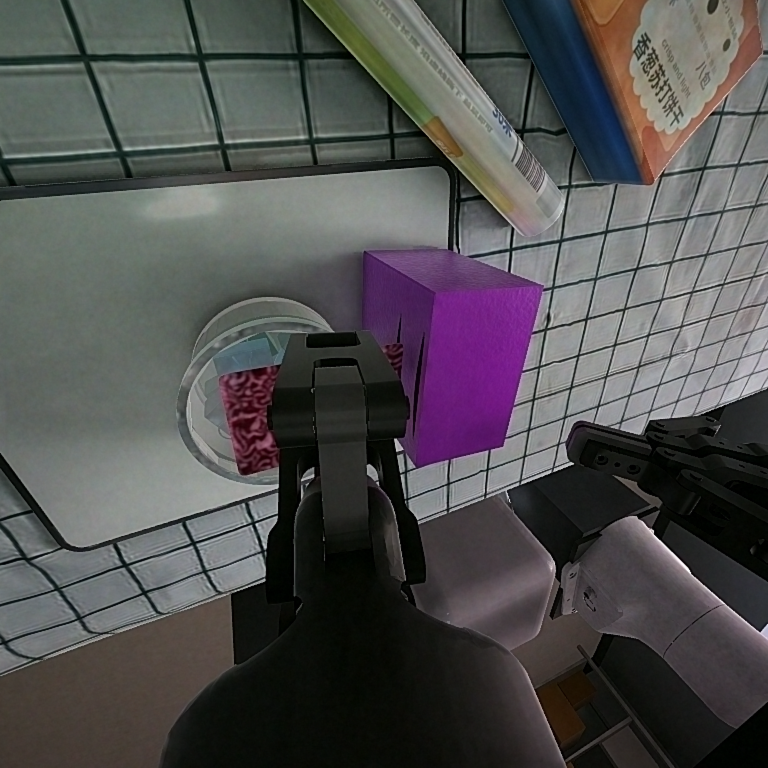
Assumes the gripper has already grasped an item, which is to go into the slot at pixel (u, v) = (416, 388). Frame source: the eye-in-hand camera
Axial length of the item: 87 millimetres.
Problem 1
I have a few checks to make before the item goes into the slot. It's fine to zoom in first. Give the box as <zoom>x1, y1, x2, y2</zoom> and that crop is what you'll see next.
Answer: <zoom>180, 300, 440, 560</zoom>
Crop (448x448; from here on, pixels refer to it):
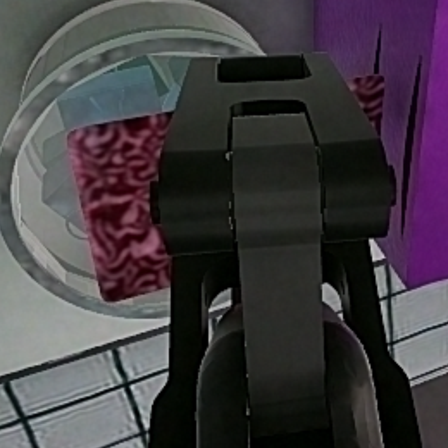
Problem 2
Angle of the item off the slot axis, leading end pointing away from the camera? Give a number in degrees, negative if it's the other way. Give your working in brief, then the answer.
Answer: If it were straight, the item would be seen about 68° from end-on
It's seen about 66° from end-on
Its tail end leans 68 - 66 = 2° towards the camera, so its leading end points away from the camera
So: 2
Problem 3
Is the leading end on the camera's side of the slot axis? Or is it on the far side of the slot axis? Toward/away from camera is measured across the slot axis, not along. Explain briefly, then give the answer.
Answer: Leading end at (380,154), slot at (408,152)
Gap along the axis ≈ 5.0 mm
Pushed straight in, it lands at (394,152)
Its miss has a component of 13.3 px away from the camera
Scale that way ≈ 1.34 px/mm
Offset = 13.3 / 1.34 = 9.9 mm
So: far side
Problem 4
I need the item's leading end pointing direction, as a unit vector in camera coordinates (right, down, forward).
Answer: [0.91, -0.19, 0.38]
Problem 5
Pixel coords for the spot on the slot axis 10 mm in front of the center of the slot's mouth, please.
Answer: (377,157)
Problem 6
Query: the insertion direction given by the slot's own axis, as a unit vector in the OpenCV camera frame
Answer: [0.93, -0.14, 0.34]
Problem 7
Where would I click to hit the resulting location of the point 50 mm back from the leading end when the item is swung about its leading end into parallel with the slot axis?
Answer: (219,180)
